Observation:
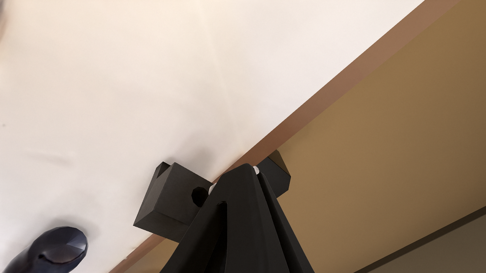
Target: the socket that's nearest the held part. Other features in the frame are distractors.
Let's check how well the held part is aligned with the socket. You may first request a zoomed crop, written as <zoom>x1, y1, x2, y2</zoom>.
<zoom>140, 170, 240, 270</zoom>
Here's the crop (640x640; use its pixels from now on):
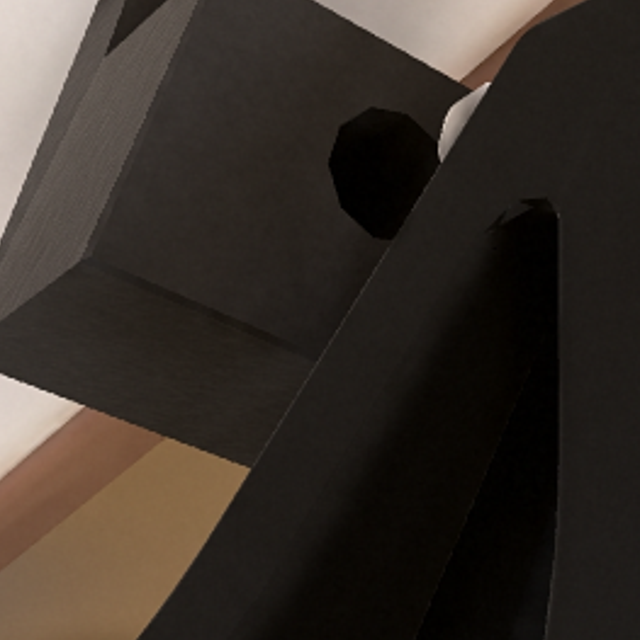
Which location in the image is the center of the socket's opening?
x=391, y=173
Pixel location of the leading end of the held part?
x=461, y=155
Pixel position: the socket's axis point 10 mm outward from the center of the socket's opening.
x=466, y=125
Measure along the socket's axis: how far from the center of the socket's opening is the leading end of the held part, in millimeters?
16.1 mm
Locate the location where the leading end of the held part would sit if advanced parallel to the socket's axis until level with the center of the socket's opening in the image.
x=333, y=236
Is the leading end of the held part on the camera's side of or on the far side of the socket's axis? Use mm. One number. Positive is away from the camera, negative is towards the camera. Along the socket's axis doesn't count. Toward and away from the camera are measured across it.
-7.4
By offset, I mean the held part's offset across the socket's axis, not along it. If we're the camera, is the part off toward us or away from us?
toward us
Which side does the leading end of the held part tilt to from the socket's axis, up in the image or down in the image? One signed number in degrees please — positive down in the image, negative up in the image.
-1.2
